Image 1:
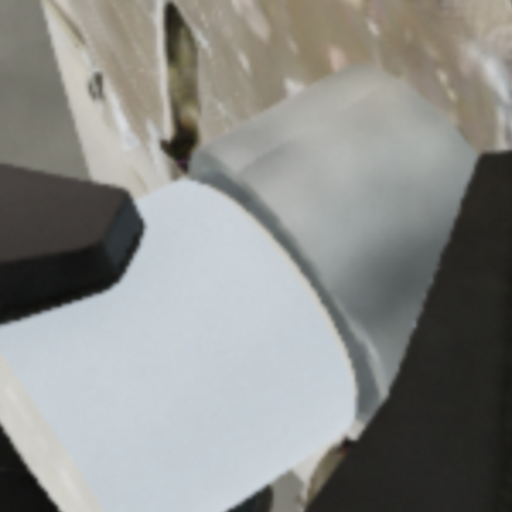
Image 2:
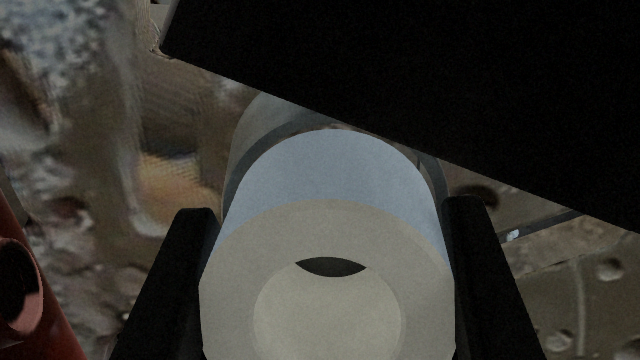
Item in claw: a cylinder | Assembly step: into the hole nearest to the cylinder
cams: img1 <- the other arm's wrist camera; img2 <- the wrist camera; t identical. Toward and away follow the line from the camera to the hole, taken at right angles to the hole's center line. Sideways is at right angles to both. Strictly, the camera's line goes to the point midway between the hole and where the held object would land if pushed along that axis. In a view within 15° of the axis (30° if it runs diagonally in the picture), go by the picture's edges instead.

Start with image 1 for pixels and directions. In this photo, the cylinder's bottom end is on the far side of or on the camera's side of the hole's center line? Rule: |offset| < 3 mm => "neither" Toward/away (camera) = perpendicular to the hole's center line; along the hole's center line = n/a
neither
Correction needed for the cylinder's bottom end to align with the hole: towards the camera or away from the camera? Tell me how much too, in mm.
0.5 mm away
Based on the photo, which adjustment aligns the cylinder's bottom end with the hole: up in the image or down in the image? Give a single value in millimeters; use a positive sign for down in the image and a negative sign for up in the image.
0.4
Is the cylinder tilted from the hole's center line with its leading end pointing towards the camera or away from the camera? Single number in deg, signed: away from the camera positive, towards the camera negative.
8
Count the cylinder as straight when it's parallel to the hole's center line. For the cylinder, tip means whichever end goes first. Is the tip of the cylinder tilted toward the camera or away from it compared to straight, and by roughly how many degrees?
Away from the camera, 8°
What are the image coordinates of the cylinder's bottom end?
(262, 303)
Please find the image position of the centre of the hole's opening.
(283, 295)
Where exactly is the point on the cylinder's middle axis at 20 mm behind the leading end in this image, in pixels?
(118, 388)
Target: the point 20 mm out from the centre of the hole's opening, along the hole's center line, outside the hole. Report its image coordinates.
(138, 380)
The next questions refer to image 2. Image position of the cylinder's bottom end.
(333, 224)
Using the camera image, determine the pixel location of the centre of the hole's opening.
(336, 216)
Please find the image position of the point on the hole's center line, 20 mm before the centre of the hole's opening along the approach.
(343, 284)
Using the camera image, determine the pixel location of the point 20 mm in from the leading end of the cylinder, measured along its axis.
(329, 280)
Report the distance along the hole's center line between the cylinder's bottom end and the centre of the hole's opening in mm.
2.7 mm
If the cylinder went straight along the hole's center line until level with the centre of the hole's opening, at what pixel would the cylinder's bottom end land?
(332, 216)
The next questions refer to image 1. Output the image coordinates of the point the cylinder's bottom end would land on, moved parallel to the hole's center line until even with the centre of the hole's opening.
(281, 292)
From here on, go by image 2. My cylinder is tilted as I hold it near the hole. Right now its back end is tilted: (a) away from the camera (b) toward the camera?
b
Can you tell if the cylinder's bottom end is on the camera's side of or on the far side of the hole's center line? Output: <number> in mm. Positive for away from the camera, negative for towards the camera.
-0.2
